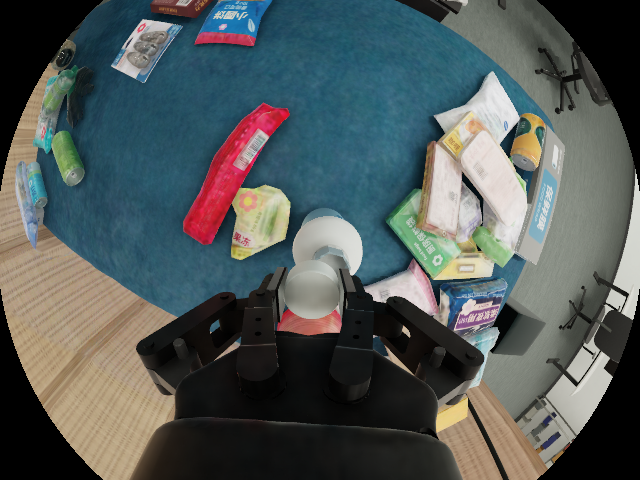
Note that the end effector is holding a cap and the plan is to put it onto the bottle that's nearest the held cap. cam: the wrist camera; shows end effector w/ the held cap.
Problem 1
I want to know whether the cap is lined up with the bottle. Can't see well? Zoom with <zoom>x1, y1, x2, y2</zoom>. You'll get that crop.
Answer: <zoom>230, 210, 380, 360</zoom>
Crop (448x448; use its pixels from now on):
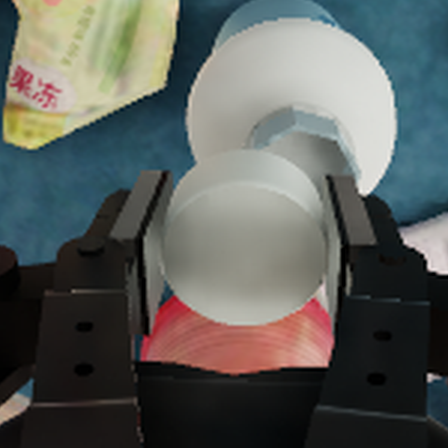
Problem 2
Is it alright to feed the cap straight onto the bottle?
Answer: Not yet. Move the cap 14 mm right and 1 mm closer to the camera. Then push it straight on.
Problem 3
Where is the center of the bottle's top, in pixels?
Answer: [302, 181]
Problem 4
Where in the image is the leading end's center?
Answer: [245, 222]
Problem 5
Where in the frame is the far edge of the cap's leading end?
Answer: [251, 287]
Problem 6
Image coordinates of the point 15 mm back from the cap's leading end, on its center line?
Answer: [244, 255]
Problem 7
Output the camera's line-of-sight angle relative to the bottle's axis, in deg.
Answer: 23°
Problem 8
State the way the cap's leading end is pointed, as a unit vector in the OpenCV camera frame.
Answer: [-0.02, -0.28, 0.96]
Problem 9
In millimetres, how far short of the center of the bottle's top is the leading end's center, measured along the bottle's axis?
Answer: 19 mm
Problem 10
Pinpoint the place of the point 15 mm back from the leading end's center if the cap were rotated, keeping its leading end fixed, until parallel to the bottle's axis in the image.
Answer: [244, 253]
